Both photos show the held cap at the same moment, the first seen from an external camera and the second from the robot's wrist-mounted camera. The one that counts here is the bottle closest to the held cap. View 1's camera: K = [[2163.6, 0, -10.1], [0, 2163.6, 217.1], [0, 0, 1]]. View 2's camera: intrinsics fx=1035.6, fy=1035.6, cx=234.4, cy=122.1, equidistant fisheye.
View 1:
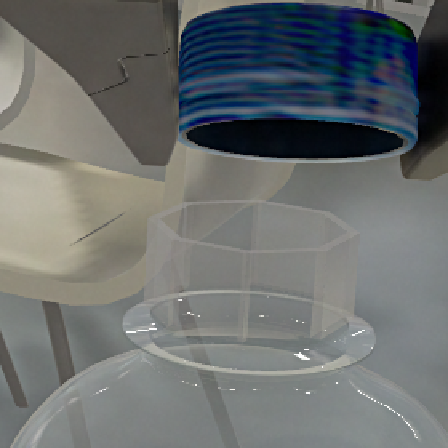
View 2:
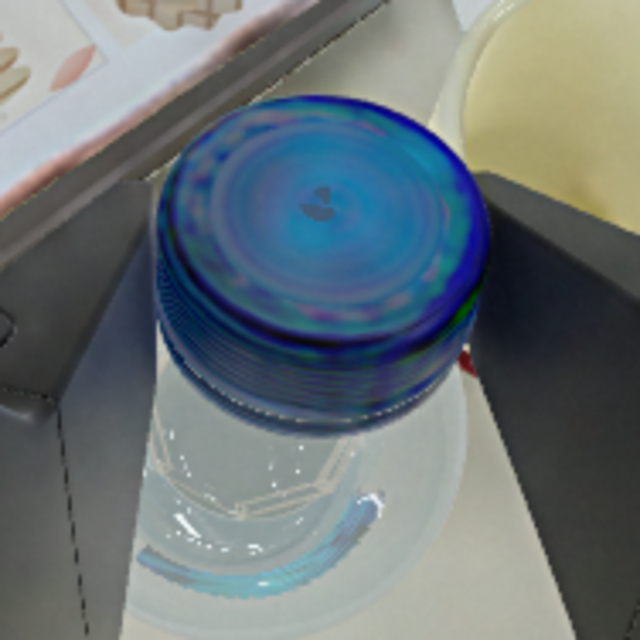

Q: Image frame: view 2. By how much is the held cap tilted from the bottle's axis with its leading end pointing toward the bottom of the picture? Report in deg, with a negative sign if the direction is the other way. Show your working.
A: Leading end at x=312, y=301
10 mm back along its center line: x=321, y=244
If it were straight, that would be at x=322, y=282
The difference has a component of 40.8 px toward the top of the picture
At about 10.26 px/mm, that's 40.8 / 10.26 = 4.0 mm
Its upper end leans asin(4.0 / 10) = 24° that way, so its leading end points toward the bottom of the picture
Final answer: +24

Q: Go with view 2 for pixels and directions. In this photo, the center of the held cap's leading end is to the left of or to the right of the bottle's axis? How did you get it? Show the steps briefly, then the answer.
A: Leading end at x=312, y=301, bottle at x=255, y=394
Gap along the axis ≈ 9.4 mm
Pushed straight on, it lands at x=304, y=315
Its miss has a component of 49.6 px to the right
Scale that way ≈ 8.97 px/mm
Offset = 49.6 / 8.97 = 5.5 mm
Final answer: right

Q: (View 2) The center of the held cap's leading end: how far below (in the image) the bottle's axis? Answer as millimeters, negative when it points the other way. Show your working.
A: Leading end at x=312, y=301, bottle at x=255, y=394
Gap along the axis ≈ 9.4 mm
Pushed straight on, it lands at x=304, y=315
Its miss has a component of 78.9 px toward the top of the picture
Scale that way ≈ 8.85 px/mm
Offset = 78.9 / 8.85 = 8.9 mm
Final answer: -8.9

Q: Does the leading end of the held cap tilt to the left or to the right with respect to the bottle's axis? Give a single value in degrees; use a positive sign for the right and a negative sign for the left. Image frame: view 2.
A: -1
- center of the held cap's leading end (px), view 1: x=294, y=141
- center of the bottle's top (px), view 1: x=252, y=225
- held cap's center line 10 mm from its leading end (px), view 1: x=296, y=69
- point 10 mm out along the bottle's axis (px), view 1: x=257, y=151
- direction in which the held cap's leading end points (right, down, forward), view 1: [-0.06, 0.99, -0.14]
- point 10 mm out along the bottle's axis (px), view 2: x=259, y=386
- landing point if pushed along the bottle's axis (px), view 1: x=289, y=209
